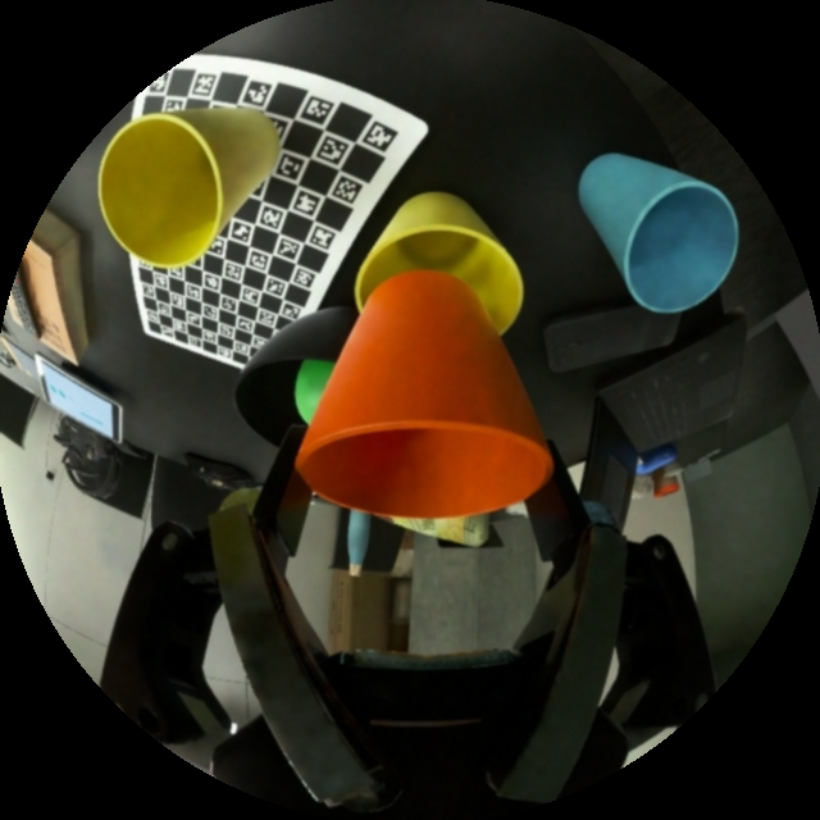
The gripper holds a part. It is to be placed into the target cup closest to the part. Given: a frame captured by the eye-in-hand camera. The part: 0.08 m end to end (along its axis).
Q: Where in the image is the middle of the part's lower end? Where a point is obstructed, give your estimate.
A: (424, 322)

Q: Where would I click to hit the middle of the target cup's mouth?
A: (439, 302)

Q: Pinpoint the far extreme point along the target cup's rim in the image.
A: (438, 353)

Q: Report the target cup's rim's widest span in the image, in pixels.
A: 157

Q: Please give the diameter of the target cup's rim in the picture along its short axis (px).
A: 122

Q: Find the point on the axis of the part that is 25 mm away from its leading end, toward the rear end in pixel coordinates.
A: (424, 359)

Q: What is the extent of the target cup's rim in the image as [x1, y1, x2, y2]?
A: [361, 231, 518, 353]

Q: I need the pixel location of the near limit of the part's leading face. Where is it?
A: (422, 268)

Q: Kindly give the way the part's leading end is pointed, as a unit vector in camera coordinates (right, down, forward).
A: [0.03, -0.82, 0.57]

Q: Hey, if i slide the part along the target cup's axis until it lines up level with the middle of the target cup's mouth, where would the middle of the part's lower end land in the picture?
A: (424, 316)

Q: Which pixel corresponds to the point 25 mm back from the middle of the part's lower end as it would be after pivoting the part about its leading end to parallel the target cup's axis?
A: (423, 362)

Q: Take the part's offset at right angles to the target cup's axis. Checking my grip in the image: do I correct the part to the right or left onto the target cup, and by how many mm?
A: Right, 7.1 mm

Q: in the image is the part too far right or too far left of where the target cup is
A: too far left

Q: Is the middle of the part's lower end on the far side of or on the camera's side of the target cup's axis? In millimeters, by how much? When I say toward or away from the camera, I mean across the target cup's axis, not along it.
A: 8.9 mm to the far side

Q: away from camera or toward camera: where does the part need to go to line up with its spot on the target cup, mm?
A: toward camera, 8.9 mm

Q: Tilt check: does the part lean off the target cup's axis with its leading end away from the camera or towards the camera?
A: Away

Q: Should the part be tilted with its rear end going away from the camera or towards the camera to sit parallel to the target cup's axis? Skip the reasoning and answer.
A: Away

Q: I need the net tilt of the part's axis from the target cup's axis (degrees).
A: 5.3

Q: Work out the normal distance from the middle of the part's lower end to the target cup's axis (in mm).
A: 11.4
